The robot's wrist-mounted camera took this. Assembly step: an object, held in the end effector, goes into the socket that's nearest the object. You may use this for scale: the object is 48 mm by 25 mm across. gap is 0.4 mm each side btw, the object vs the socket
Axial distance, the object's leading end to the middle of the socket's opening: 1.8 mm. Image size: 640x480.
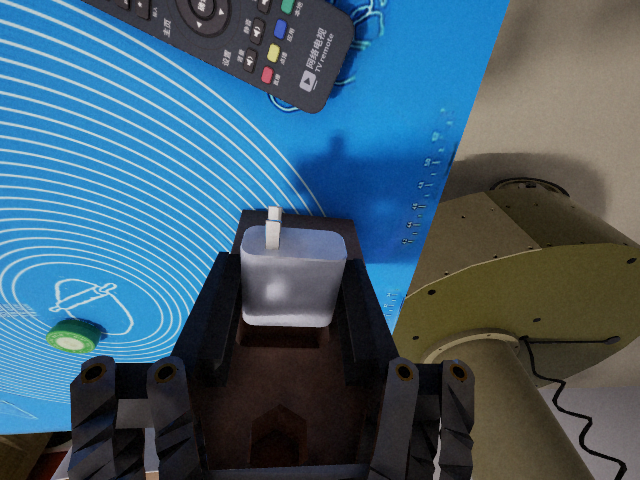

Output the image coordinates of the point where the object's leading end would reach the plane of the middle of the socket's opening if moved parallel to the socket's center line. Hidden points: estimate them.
(288, 309)
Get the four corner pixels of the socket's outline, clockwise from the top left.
(240, 303), (326, 307), (330, 348), (231, 346)
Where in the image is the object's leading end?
(288, 307)
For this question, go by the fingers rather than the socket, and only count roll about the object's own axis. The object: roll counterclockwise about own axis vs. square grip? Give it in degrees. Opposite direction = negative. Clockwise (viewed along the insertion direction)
0
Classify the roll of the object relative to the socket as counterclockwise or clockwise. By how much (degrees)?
0°
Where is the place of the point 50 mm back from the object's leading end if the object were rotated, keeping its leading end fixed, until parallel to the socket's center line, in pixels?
(298, 238)
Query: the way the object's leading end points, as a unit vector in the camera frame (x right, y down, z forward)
[-0.13, 0.82, 0.56]
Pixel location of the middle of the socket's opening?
(283, 325)
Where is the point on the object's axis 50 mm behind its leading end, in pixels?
(296, 233)
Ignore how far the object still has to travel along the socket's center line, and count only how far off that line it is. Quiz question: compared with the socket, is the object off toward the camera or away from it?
Away from it
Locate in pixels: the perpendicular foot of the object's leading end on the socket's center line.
(283, 323)
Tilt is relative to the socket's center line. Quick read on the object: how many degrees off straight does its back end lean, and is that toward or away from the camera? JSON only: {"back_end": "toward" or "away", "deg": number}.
{"back_end": "away", "deg": 4}
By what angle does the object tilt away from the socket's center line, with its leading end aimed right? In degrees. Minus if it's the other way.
+1
